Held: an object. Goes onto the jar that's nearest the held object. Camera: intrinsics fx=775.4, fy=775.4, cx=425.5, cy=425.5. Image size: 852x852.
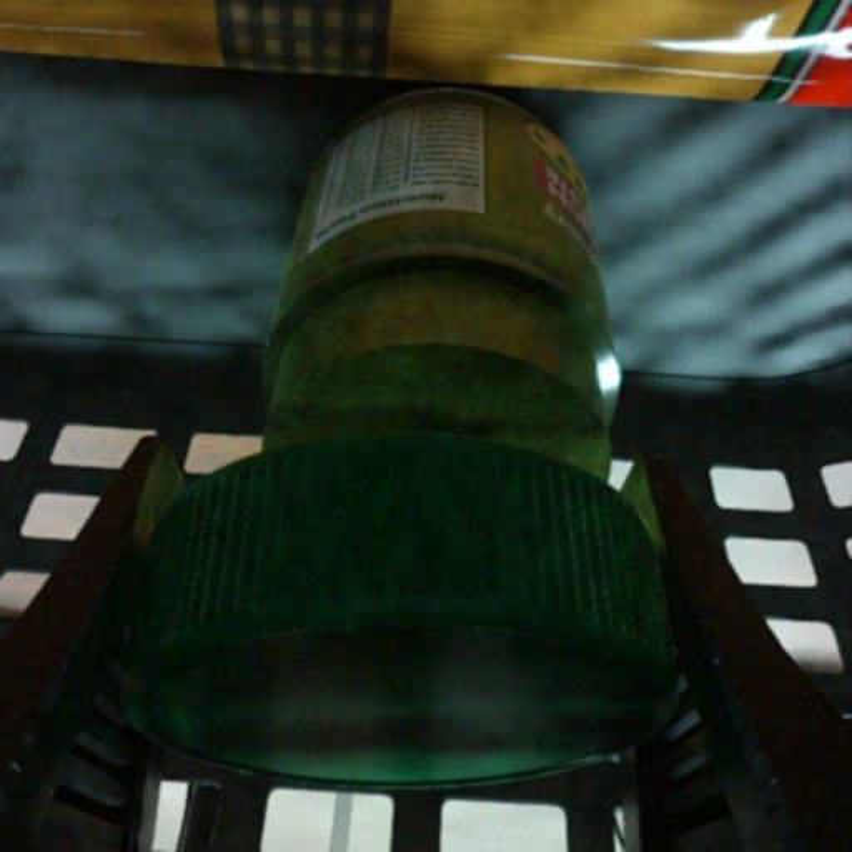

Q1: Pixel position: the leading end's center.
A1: [403, 576]
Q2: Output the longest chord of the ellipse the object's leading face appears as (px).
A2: 502 px
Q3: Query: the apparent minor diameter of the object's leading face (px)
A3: 233 px
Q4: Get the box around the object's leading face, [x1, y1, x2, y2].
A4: [150, 430, 652, 663]
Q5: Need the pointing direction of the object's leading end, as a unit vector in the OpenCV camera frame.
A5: [-0.01, -0.80, 0.60]
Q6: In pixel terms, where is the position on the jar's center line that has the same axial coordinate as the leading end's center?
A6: [428, 618]
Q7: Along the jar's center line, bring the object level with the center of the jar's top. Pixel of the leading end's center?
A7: [414, 429]
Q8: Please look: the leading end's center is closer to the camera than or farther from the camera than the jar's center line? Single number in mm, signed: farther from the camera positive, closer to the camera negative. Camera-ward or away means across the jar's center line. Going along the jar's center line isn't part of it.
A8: -11
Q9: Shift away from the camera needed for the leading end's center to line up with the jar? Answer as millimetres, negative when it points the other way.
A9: +11
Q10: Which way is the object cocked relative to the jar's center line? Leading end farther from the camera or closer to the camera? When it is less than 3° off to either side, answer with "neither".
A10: closer
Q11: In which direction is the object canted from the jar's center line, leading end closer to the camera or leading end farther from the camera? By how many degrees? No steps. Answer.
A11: closer, 5°
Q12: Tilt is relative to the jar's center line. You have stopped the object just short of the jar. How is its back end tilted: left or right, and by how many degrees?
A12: Right, 3°
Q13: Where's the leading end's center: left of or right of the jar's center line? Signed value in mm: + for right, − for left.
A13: -4
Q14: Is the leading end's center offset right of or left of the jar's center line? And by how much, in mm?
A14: left, 4 mm
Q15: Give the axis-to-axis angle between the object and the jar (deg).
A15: 6°
